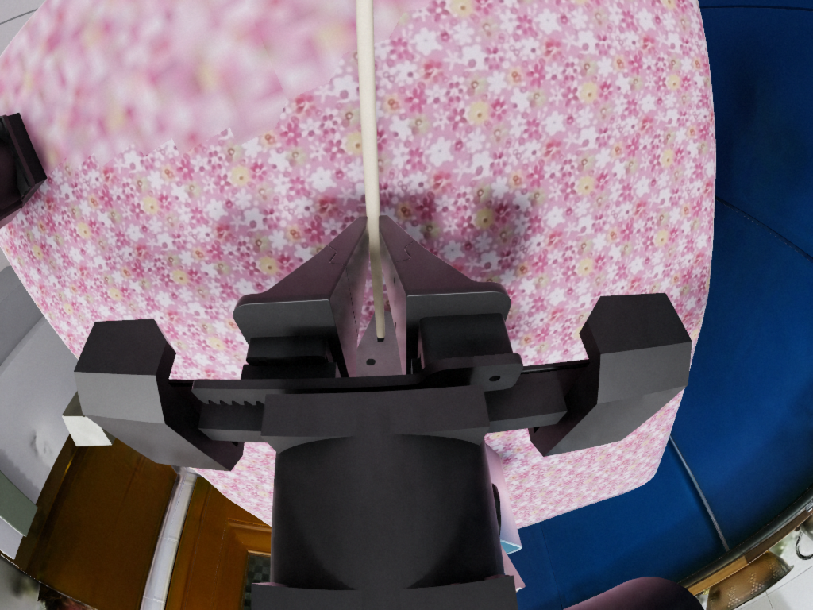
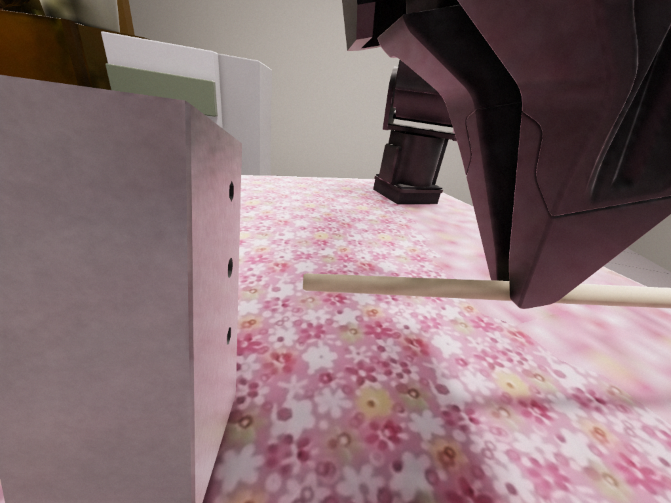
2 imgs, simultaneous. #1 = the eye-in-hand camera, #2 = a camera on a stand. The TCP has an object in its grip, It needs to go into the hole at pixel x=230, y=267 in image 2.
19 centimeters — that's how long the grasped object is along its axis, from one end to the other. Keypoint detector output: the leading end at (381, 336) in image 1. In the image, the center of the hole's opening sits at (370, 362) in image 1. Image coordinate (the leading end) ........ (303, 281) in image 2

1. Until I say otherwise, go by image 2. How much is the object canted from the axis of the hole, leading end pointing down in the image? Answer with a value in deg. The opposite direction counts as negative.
0

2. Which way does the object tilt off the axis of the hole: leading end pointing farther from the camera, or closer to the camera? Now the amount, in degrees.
farther, 1 degree

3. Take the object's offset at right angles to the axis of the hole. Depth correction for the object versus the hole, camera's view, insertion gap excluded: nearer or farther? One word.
farther
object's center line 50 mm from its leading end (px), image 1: (375, 251)
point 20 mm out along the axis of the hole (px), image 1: (367, 334)
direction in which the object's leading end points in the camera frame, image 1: [0.01, 0.82, 0.57]
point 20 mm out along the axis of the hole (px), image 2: (303, 272)
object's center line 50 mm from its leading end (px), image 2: (480, 289)
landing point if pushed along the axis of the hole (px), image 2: (222, 277)
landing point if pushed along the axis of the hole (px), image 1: (383, 363)

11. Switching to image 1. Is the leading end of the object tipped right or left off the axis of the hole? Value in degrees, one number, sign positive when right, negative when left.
0
